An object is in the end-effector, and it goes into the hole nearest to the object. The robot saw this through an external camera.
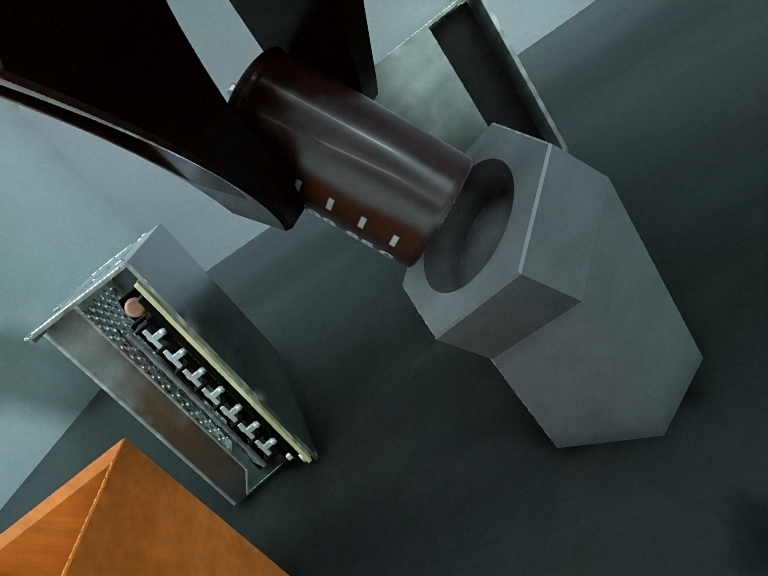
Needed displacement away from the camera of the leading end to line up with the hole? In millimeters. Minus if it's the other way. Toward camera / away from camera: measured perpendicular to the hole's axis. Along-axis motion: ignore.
0
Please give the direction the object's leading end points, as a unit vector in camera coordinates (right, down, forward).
[0.87, 0.49, 0.03]
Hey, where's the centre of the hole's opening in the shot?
(464, 225)
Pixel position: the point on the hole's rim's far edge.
(436, 212)
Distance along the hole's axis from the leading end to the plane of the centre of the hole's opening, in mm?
6 mm
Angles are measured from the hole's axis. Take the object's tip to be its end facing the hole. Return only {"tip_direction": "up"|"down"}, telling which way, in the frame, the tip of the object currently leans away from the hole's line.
{"tip_direction": "down"}
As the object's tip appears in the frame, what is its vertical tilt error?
Tip tilted down
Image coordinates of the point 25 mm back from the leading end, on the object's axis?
(347, 161)
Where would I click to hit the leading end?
(442, 215)
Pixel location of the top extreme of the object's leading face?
(474, 160)
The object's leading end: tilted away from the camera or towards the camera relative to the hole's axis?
towards
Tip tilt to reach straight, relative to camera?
23° away from the camera.
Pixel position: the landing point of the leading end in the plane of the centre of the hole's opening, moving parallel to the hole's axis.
(464, 226)
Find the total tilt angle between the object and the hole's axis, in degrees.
23
